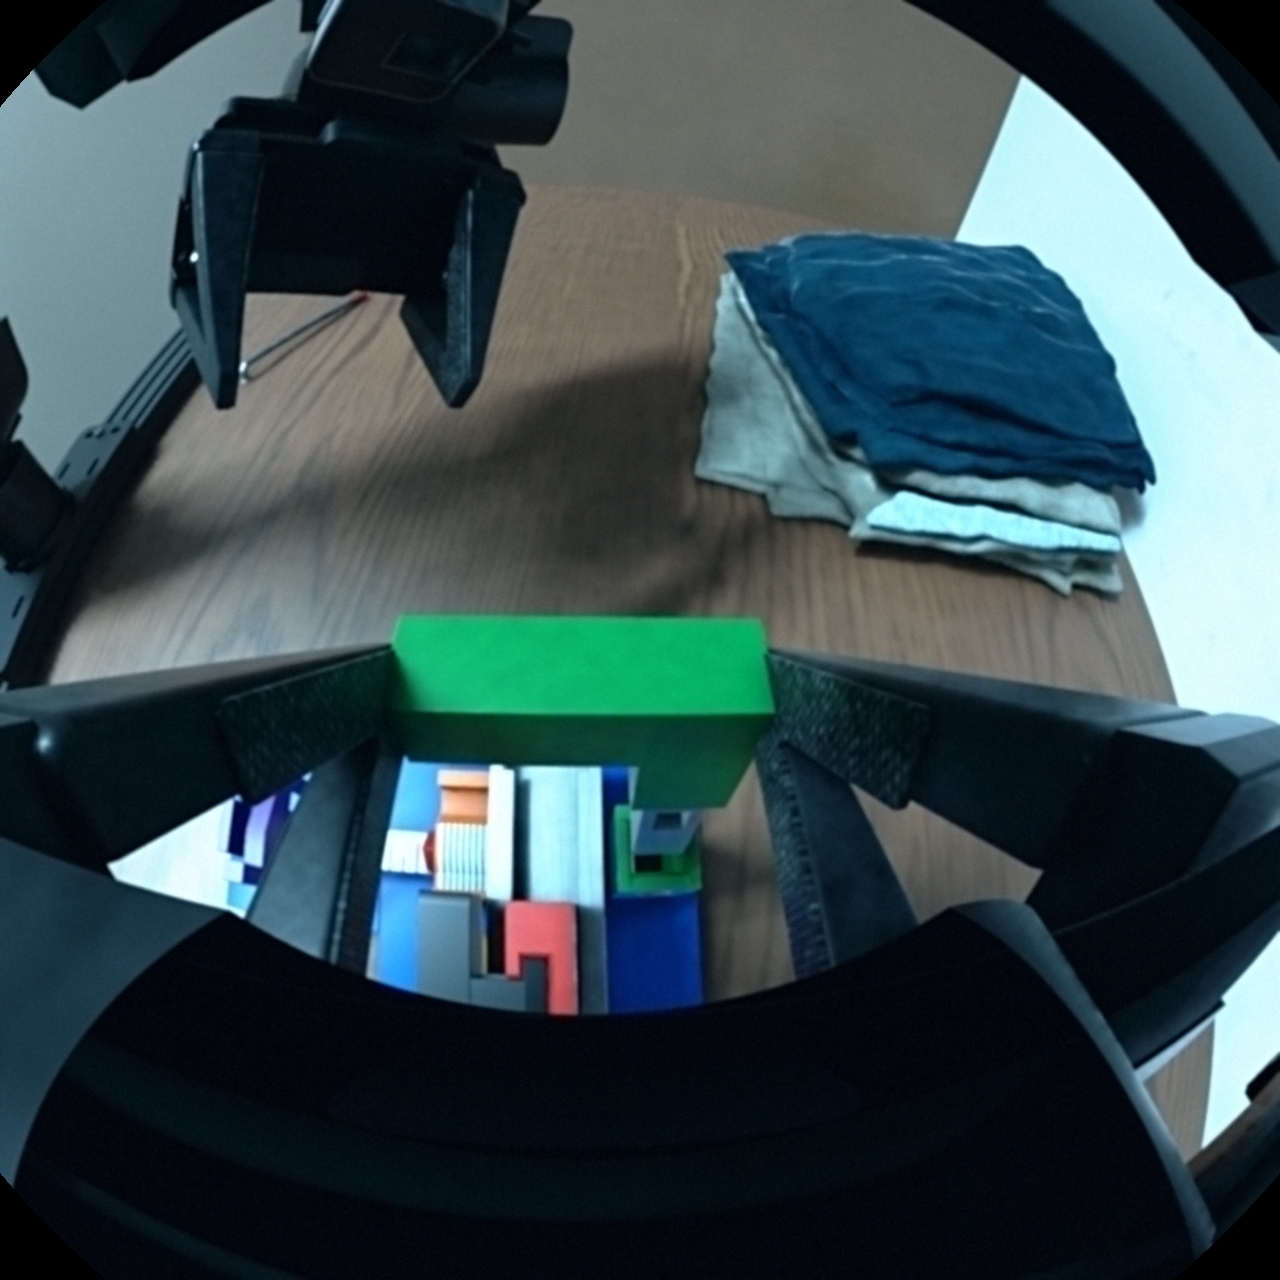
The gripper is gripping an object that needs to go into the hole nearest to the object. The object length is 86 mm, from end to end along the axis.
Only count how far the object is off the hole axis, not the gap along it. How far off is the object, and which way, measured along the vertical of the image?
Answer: 3 mm toward the top
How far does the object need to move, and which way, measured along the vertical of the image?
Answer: 3 mm toward the bottom
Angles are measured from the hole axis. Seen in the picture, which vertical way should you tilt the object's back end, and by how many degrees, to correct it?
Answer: Down, 10°
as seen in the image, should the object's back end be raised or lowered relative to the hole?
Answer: it should be lowered.
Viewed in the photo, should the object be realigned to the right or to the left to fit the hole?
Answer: Right
